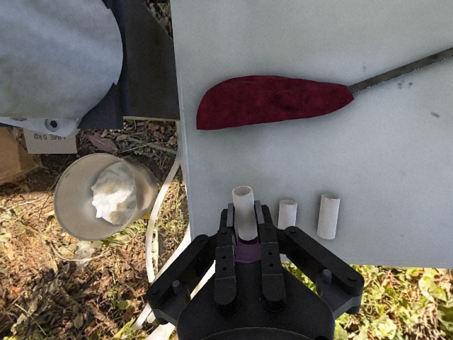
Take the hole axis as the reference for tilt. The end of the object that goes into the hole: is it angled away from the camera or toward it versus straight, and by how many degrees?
Away from the camera, 13°
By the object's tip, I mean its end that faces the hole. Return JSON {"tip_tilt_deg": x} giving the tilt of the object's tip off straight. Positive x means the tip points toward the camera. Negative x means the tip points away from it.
{"tip_tilt_deg": -13}
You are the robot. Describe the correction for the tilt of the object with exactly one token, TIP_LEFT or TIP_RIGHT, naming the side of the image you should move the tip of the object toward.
TIP_LEFT
